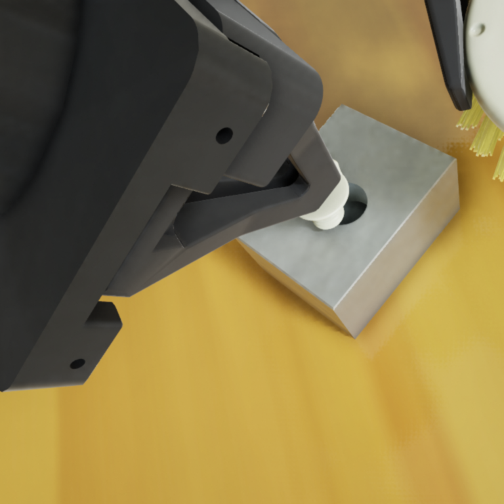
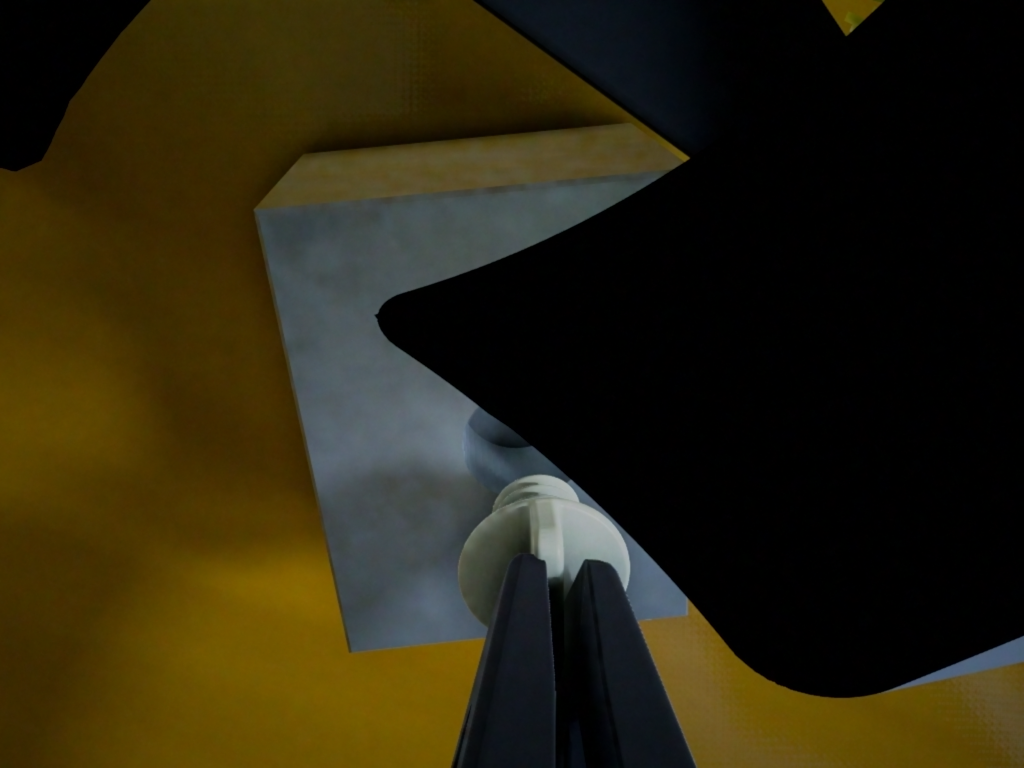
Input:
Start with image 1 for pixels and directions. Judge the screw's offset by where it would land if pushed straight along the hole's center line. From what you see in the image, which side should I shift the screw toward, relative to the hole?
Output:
The right

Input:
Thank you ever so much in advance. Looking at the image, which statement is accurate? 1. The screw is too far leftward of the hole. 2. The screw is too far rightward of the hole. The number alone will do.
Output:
1

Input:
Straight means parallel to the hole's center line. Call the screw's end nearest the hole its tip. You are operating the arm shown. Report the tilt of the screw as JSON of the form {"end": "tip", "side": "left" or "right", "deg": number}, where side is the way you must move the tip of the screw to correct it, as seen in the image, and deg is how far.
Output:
{"end": "tip", "side": "right", "deg": 2}

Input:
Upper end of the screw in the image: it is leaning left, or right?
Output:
right

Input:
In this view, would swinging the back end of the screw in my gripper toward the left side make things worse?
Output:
No

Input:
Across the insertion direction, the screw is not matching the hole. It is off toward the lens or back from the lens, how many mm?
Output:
Toward the lens, 4.3 mm.

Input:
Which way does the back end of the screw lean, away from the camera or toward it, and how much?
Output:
Away from the camera, 2 degrees.

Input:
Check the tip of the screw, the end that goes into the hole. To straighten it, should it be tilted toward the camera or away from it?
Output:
Away from it
